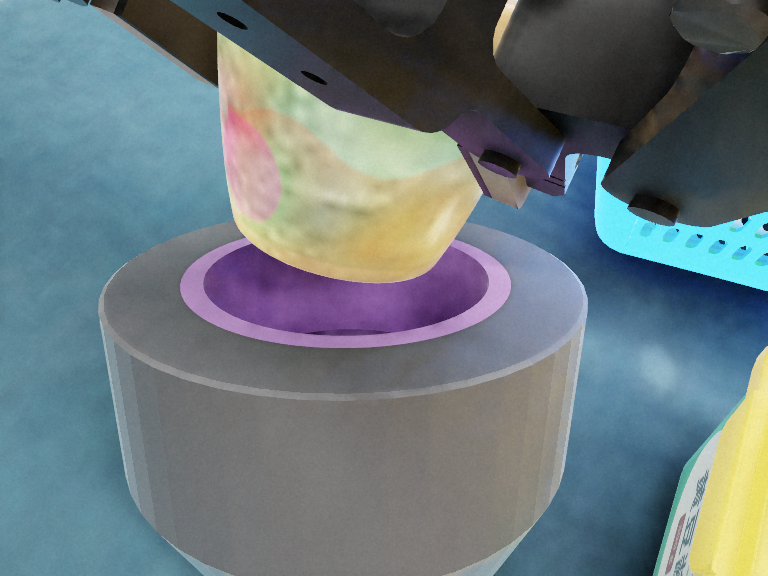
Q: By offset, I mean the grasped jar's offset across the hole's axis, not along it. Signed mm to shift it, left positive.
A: -2.1 mm
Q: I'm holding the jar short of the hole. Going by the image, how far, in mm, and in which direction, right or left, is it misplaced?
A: 2.1 mm, left
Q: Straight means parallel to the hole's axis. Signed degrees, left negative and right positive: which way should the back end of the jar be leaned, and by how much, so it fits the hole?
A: -13°
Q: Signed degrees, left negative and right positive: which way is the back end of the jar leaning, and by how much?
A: +13°
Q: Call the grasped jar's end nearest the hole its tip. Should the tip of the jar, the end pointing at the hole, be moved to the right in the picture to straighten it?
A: Yes
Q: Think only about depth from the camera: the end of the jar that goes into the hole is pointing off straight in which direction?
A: Away from the camera
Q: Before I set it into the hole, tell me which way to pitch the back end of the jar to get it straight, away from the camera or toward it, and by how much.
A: Away from the camera by 6°
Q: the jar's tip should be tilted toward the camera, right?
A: yes
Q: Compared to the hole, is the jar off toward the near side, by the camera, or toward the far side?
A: Toward the far side, 4.3 mm.
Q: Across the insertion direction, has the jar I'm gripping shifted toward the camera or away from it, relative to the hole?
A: It has shifted away from the camera.
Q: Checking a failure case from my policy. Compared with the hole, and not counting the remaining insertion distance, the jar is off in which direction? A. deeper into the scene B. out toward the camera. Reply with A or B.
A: A
